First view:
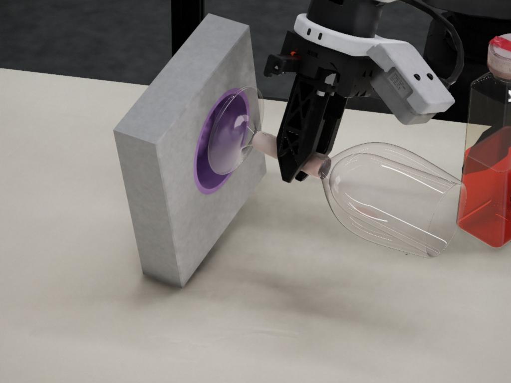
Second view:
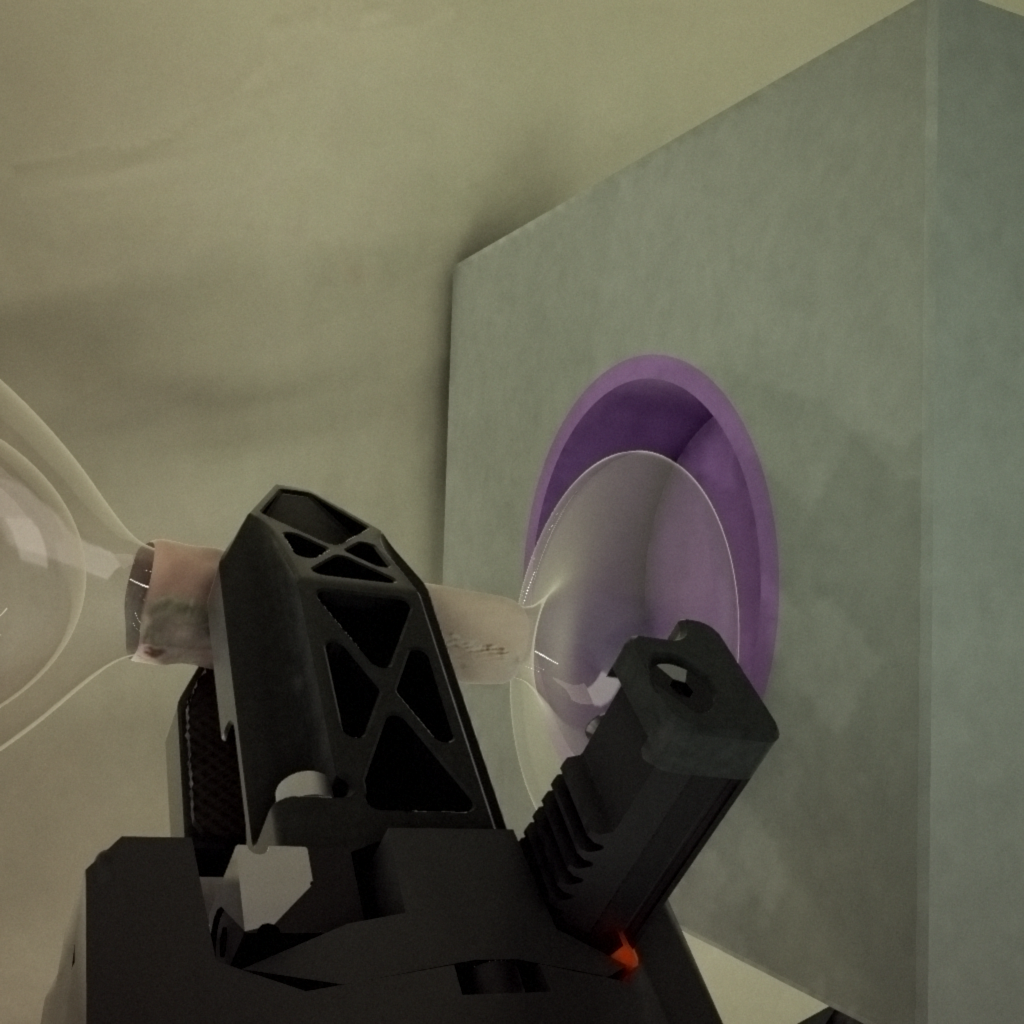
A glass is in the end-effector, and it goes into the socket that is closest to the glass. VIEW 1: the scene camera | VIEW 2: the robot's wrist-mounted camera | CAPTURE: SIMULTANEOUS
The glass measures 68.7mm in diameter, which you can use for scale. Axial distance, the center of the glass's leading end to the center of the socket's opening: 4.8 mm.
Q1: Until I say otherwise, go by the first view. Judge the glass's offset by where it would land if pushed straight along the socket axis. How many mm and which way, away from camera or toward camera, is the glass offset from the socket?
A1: 4.3 mm away from the camera.

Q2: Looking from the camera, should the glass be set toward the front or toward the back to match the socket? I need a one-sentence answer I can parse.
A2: It should be set toward the front.

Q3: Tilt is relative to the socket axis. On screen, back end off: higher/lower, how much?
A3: Lower, 4°

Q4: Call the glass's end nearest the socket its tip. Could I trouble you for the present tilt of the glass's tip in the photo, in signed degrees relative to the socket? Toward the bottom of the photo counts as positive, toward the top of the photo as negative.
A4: -4°

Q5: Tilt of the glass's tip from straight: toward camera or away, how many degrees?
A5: Away, 3°
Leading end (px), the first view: (235, 129)
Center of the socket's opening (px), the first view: (222, 141)
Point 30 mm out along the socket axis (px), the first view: (258, 153)
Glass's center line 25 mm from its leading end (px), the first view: (263, 141)
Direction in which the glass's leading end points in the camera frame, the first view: [-0.82, -0.37, 0.44]
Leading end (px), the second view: (613, 652)
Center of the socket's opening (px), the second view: (627, 586)
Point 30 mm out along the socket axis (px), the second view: (470, 581)
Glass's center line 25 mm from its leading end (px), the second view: (479, 638)
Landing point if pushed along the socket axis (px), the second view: (637, 652)
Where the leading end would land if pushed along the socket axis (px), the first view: (229, 127)

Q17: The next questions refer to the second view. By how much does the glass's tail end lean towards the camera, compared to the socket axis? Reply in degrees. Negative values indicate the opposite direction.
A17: 0
